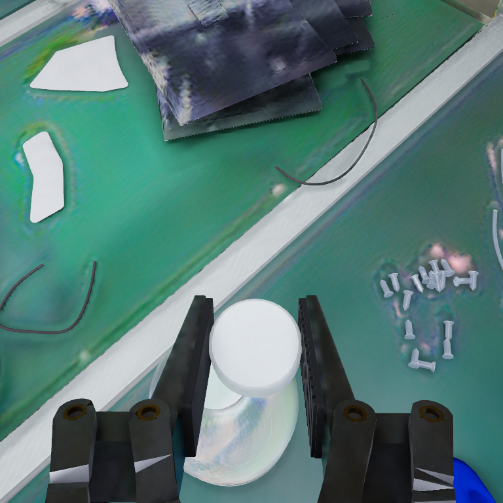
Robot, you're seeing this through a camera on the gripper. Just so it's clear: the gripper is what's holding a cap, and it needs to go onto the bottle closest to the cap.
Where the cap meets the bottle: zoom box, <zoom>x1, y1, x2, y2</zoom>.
<zoom>140, 260, 370, 490</zoom>
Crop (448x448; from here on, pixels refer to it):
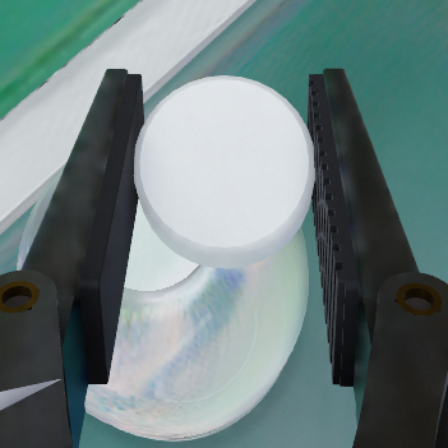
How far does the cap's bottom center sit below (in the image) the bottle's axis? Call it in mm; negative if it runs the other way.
-3
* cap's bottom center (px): (225, 179)
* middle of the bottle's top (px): (148, 223)
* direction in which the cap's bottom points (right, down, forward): [0.02, 0.41, 0.91]
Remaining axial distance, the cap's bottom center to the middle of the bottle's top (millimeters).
Can't tell exactly from nearly end-on: probably 16 to 39 mm. A look from the side would settle it.
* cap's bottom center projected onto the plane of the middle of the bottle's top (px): (229, 209)
